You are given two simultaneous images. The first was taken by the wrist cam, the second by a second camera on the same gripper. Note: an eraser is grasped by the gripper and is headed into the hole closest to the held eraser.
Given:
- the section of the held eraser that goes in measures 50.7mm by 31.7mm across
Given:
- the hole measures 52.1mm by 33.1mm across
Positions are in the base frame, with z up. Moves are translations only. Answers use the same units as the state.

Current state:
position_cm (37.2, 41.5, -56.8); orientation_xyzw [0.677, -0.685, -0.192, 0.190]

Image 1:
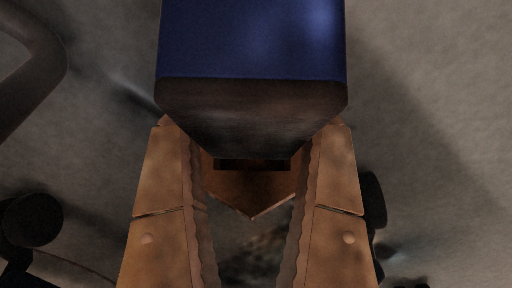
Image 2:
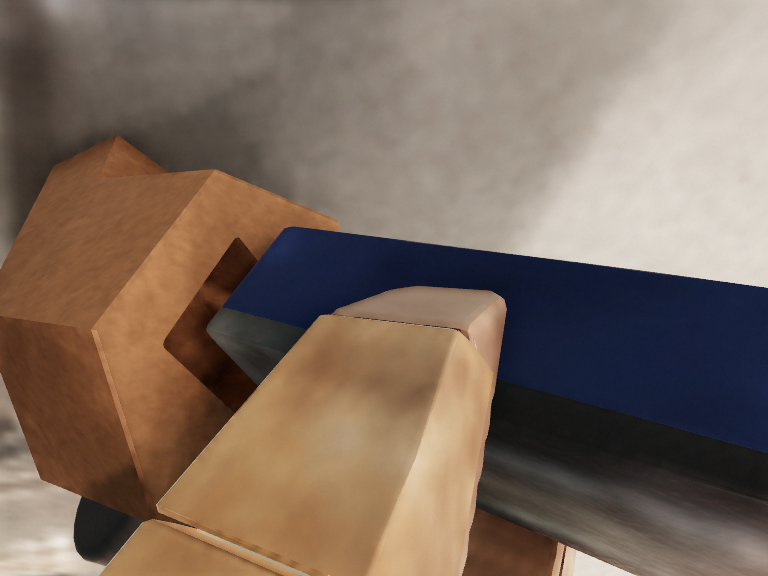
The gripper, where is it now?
(37.2, 41.5, -56.8)
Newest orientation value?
[0.677, -0.685, -0.192, 0.190]
